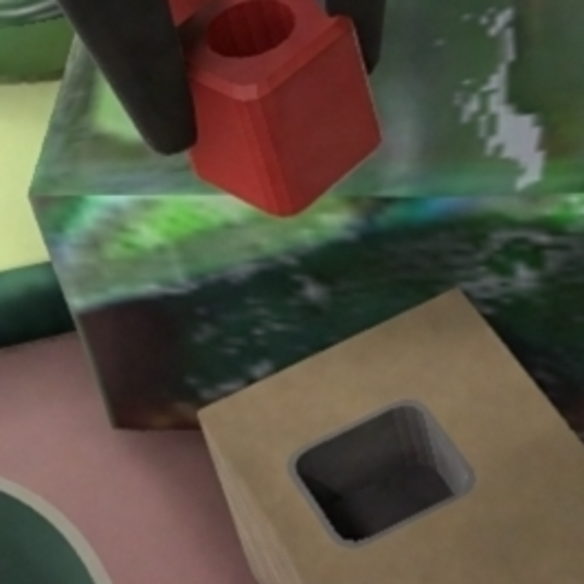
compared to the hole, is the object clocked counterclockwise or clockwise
counterclockwise
